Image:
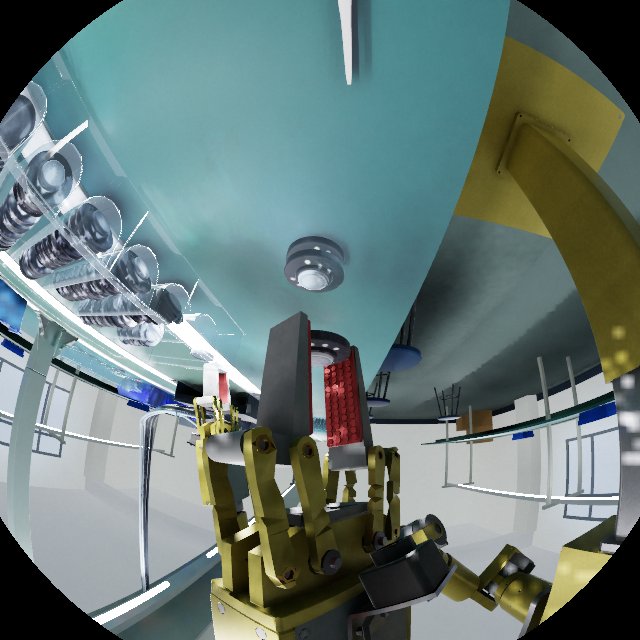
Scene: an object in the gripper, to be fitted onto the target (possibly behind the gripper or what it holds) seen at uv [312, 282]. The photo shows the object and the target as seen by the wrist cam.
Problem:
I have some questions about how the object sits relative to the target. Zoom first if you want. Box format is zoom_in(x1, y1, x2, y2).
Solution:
zoom_in(230, 230, 390, 390)
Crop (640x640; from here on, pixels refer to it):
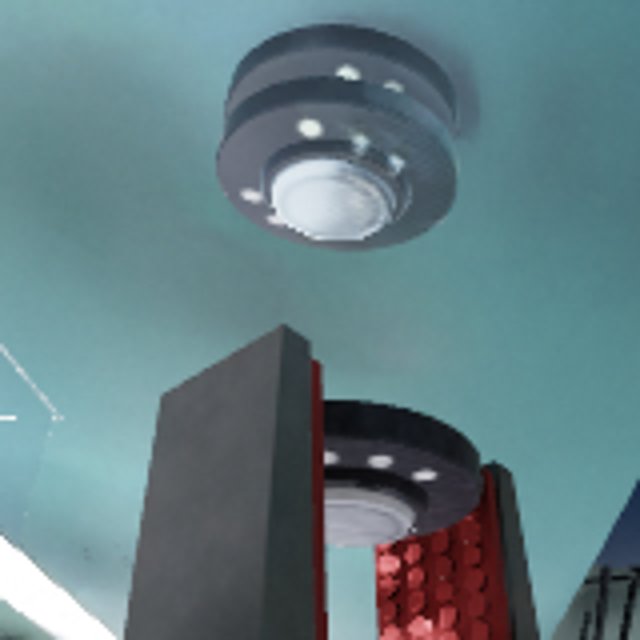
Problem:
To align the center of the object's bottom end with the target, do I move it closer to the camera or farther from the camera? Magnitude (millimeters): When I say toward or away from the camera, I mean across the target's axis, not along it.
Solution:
10.2 mm closer
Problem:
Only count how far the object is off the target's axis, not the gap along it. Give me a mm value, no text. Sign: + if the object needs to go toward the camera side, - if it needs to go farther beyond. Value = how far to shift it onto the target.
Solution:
10.2
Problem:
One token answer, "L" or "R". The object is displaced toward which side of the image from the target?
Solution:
R
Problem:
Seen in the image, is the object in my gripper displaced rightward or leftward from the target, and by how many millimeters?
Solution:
Rightward, 6.7 mm
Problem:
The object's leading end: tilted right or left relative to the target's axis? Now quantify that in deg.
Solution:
2° left
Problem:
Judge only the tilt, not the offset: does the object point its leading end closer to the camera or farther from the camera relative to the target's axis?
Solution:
Farther
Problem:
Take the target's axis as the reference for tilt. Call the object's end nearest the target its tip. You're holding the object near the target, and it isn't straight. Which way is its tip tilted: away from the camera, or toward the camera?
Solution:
away
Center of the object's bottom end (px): [350, 460]
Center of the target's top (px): [331, 208]
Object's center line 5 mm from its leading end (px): [348, 493]
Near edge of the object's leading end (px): [360, 398]
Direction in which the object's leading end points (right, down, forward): [0.05, -0.86, 0.51]
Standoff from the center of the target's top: 34.6 mm
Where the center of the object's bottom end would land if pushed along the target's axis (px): [371, 252]
